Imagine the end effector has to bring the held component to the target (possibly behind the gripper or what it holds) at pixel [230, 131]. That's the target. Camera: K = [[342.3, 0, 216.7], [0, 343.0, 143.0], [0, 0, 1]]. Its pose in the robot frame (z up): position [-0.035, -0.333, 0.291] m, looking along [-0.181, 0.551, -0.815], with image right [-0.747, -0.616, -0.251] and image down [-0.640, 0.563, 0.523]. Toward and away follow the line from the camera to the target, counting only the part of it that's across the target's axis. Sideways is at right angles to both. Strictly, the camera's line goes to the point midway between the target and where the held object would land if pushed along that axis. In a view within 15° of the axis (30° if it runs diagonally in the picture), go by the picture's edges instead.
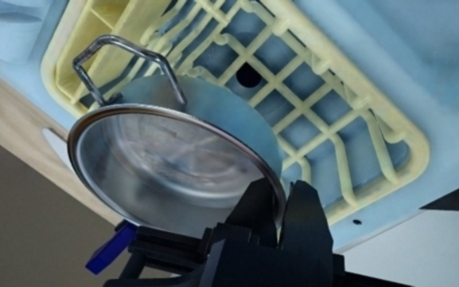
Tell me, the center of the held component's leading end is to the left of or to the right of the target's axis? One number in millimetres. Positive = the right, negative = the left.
-14.4
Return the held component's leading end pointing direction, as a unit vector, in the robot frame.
[0.15, -0.21, -0.97]
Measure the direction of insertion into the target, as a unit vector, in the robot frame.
[0.00, 0.00, -1.00]
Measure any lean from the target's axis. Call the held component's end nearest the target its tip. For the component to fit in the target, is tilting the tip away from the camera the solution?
Yes
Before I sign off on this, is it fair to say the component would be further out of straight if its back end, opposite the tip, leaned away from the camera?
Yes
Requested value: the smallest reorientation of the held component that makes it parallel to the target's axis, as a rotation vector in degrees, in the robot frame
[12, 9, 0]
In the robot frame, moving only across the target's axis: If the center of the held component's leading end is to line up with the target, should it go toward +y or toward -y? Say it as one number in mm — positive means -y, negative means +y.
9.1
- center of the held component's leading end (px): x=193, y=144
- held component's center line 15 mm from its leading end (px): x=183, y=166
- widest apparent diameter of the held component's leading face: 174 px
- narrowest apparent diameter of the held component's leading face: 110 px
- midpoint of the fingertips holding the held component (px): x=278, y=192
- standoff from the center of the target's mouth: 18.0 mm
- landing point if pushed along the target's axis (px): x=203, y=126
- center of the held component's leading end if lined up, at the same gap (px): x=222, y=149
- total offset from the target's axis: 15.3 mm
